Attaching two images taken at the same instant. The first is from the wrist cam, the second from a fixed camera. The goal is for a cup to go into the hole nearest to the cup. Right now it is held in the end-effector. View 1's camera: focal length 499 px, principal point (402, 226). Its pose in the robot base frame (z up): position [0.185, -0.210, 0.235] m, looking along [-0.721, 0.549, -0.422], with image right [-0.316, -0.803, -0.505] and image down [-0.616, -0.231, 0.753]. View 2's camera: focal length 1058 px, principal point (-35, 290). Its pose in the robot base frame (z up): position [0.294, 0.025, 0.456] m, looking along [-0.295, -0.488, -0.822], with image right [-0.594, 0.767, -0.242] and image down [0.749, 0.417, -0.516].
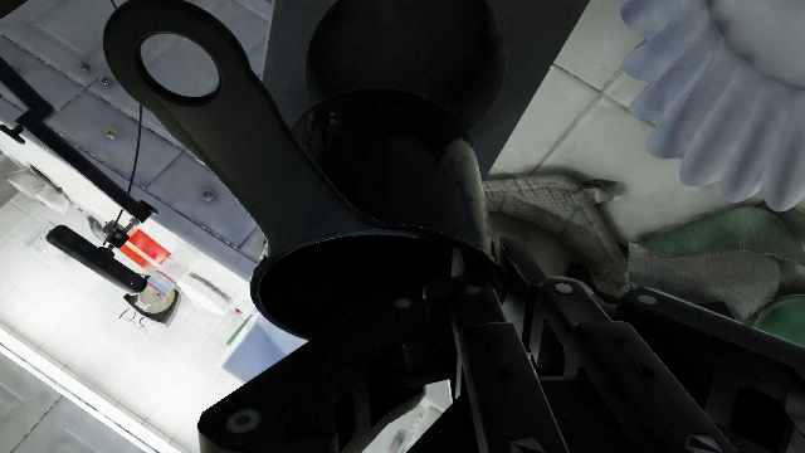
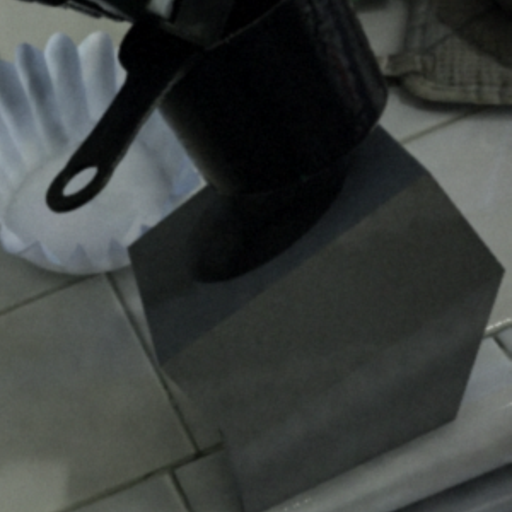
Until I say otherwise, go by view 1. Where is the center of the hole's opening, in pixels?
(407, 76)
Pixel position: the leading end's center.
(380, 158)
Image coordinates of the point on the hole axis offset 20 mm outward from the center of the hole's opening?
(415, 107)
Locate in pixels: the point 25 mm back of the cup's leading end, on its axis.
(379, 211)
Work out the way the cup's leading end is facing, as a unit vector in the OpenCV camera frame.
[-0.02, -0.81, 0.59]
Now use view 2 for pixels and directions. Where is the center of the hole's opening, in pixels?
(261, 210)
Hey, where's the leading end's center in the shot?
(294, 136)
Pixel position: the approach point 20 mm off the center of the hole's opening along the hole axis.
(229, 173)
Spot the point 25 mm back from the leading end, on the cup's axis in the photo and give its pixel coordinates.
(264, 81)
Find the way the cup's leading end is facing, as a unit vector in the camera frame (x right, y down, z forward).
[0.56, 0.72, 0.42]
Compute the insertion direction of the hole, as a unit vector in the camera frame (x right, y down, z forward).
[0.68, 0.66, 0.32]
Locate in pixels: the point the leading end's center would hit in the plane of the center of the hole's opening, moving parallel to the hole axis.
(322, 170)
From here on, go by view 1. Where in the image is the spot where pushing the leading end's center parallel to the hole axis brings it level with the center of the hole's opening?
(376, 131)
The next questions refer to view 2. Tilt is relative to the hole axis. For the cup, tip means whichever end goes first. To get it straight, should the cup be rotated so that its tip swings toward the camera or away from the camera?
Toward the camera
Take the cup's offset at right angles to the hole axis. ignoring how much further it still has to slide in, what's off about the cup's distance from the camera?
it's too close
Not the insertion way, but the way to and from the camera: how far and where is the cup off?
5.1 mm too close to the camera
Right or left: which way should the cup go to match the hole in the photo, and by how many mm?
Left, 25.9 mm
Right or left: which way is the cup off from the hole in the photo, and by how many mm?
Right, 25.9 mm
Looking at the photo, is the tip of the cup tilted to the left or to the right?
To the left.
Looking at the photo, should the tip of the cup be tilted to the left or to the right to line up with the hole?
To the right.
